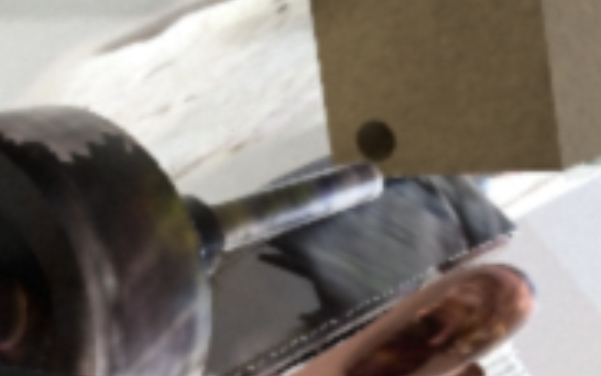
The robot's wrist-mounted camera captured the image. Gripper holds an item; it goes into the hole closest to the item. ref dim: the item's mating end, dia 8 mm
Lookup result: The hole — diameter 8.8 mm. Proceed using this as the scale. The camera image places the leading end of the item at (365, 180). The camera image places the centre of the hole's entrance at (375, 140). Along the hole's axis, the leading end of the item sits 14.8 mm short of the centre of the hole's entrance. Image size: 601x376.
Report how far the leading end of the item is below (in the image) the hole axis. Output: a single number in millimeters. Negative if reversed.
7

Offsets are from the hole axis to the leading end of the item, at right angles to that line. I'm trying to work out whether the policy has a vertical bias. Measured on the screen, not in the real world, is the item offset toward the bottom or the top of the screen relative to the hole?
Bottom

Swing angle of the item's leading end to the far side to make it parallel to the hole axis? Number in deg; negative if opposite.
-5

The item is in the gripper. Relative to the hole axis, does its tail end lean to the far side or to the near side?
near side

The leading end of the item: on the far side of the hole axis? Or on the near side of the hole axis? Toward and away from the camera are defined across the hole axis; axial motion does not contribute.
near side

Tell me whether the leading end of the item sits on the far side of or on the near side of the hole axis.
near side

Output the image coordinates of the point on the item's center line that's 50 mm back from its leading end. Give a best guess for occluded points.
(213, 228)

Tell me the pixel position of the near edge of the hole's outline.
(394, 135)

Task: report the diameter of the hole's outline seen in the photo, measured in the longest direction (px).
43 px

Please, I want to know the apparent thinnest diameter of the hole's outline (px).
38 px

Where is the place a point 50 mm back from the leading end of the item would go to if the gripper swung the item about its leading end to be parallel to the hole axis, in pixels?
(192, 234)

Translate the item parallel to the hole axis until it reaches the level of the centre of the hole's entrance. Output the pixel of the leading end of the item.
(407, 166)
